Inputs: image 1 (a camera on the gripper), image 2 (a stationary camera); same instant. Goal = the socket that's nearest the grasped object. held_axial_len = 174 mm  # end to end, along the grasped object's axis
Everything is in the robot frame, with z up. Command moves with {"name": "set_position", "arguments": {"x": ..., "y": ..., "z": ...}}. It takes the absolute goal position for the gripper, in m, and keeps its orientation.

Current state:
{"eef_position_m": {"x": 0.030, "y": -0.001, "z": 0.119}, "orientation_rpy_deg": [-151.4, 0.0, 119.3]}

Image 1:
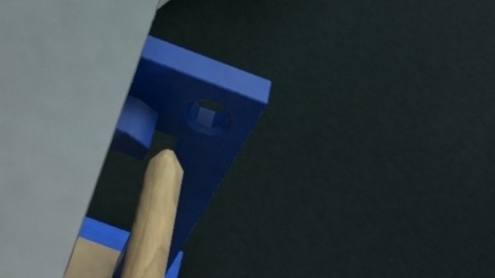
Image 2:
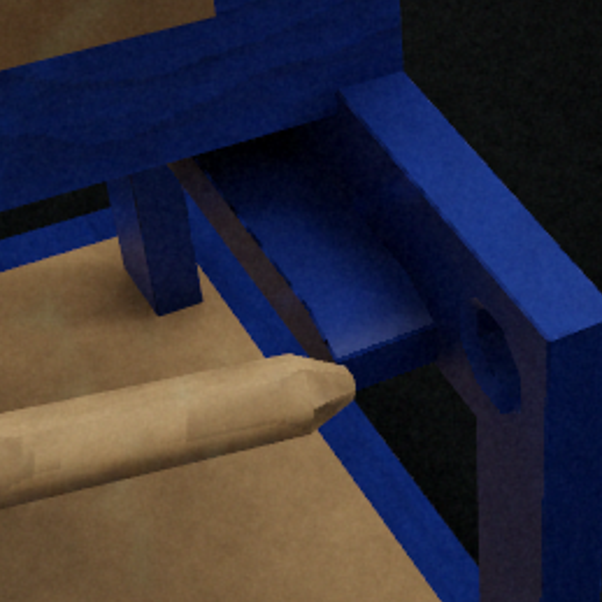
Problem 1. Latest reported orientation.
[-151.4, 0.0, 119.3]
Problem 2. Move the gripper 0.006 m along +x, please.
{"name": "set_position", "arguments": {"x": 0.036, "y": -0.001, "z": 0.119}}
